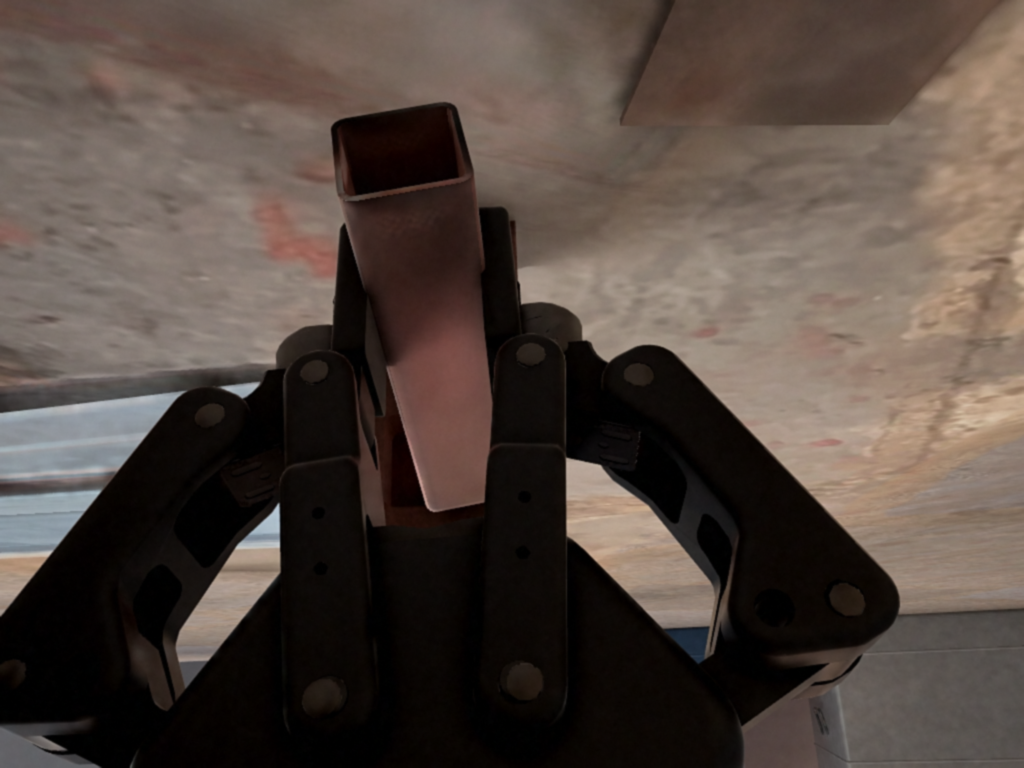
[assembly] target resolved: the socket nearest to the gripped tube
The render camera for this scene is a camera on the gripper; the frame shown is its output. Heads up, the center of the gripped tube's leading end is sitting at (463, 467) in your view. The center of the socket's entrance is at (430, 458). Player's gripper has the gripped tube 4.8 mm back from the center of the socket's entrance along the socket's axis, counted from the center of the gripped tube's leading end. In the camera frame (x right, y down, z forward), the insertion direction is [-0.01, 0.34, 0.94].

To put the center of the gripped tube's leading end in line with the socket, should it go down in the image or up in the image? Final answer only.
Up
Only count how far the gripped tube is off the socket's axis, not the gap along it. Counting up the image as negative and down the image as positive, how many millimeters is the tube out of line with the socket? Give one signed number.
+3.9 mm
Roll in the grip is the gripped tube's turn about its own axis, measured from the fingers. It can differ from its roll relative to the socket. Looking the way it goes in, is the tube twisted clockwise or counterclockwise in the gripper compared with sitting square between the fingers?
It's twisted counterclockwise in the gripper.
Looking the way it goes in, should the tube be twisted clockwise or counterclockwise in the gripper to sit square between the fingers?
It should be twisted clockwise in the gripper.
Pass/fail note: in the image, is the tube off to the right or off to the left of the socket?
Off to the right
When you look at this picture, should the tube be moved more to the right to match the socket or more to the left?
left
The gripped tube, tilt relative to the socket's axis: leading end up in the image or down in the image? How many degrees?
Down, 18°
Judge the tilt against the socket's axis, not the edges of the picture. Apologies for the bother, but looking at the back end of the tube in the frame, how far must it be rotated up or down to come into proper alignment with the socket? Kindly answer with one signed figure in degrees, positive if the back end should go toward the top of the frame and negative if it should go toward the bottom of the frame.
-18°
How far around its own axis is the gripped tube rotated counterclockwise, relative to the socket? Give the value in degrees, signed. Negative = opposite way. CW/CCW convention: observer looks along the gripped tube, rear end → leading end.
10
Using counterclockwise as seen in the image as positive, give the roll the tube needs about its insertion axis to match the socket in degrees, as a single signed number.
-10
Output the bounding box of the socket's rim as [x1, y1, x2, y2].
[382, 411, 477, 507]
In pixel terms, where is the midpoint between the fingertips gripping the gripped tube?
(429, 244)
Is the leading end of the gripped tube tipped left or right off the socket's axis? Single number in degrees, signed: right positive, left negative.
4
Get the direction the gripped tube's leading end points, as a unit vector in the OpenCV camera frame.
[0.06, 0.61, 0.79]
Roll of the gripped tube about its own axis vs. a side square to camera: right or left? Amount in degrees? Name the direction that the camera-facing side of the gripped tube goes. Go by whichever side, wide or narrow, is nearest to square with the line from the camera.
Left, 1°
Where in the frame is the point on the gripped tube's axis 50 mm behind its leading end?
(440, 353)
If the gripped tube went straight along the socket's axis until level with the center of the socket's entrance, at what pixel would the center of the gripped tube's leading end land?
(464, 471)
